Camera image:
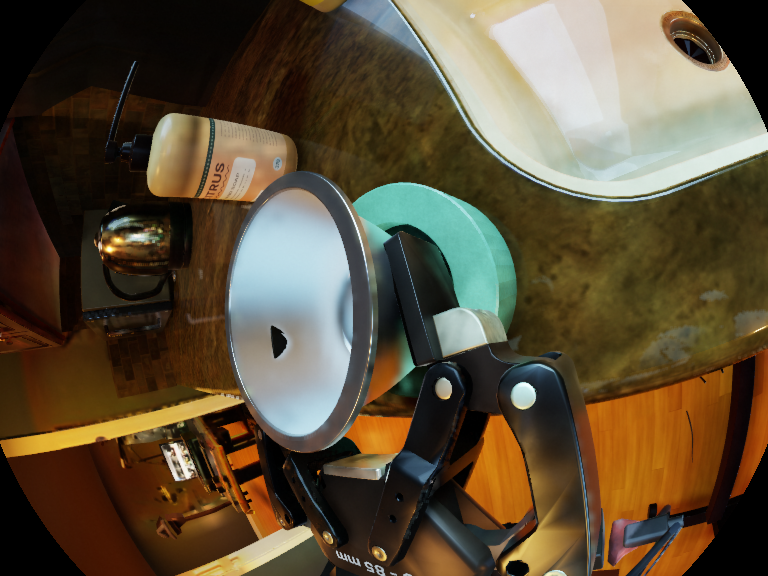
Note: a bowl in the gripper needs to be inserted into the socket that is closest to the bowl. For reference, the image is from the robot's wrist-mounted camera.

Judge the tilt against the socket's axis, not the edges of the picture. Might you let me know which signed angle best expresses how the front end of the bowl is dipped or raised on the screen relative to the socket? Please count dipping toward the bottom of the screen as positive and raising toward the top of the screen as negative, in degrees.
+8°
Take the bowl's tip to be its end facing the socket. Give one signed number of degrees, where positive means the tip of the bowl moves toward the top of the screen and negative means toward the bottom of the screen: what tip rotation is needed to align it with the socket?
8
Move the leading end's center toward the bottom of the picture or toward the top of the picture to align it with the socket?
Up
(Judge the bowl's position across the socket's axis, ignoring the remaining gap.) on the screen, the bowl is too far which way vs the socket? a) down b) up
a
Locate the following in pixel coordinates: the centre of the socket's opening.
(389, 293)
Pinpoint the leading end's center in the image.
(383, 310)
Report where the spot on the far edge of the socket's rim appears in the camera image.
(343, 303)
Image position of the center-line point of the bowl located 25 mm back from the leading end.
(342, 311)
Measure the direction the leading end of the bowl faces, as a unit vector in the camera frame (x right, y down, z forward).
[0.64, 0.05, 0.77]
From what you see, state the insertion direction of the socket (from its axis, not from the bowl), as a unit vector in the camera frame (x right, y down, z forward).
[0.63, -0.09, 0.77]
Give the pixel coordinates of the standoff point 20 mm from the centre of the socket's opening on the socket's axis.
(360, 298)
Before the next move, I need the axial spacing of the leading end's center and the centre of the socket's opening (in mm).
5.9
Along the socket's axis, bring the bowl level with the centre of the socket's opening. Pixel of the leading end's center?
(391, 308)
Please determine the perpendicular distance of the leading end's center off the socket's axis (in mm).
7.4
